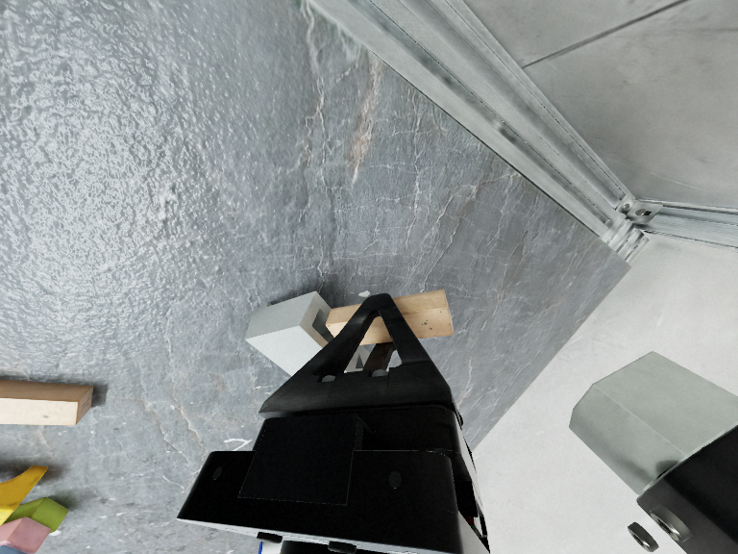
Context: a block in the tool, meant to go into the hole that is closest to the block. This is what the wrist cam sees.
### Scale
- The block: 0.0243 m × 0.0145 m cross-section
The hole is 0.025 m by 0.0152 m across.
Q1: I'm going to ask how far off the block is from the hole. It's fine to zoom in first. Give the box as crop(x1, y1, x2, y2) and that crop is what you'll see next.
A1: crop(310, 230, 500, 420)
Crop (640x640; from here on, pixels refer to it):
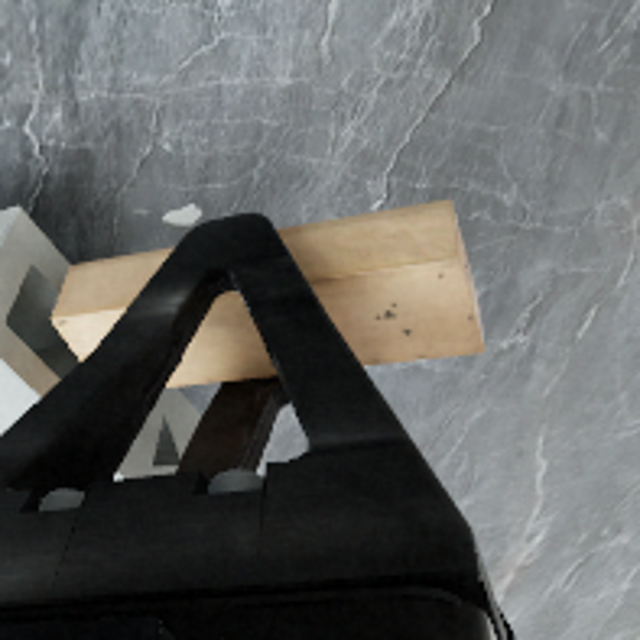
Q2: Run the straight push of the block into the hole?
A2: No. Swing the block's back end 4 deg up in the image and 6 deg toward the camera, pivoting on its leading end. Shift the block 1.2 mm up in the image and 5.9 mm toward the camera. Then guide it straight in.
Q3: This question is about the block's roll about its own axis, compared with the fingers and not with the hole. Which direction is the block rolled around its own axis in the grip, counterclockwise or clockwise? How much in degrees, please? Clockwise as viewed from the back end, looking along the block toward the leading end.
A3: 0 deg
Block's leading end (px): (86, 330)
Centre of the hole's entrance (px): (55, 331)
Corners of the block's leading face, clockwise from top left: (68, 264), (119, 338), (103, 395), (48, 320)
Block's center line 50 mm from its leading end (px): (326, 296)
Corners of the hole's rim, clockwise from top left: (31, 262), (100, 338), (80, 399), (4, 323)
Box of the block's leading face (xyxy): [48, 264, 119, 395]
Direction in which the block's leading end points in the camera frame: [-0.92, 0.20, 0.34]
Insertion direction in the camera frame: [-0.86, 0.28, 0.43]
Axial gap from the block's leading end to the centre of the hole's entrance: 3.0 mm
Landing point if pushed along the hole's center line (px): (74, 333)
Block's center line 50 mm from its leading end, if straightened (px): (313, 279)
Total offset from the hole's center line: 6.1 mm
